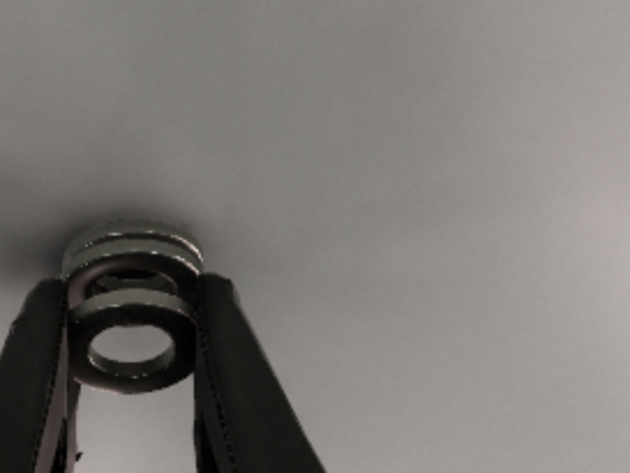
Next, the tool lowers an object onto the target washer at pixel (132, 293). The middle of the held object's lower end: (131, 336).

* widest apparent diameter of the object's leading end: 149 px
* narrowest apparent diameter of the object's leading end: 92 px
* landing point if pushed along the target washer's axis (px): (130, 300)

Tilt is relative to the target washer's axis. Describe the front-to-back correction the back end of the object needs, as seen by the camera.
Leaning away from the camera

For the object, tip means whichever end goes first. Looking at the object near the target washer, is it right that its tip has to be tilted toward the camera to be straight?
Yes

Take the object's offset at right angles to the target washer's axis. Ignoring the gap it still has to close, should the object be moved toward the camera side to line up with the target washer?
Yes

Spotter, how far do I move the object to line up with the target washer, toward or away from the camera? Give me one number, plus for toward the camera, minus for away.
+1.9 mm
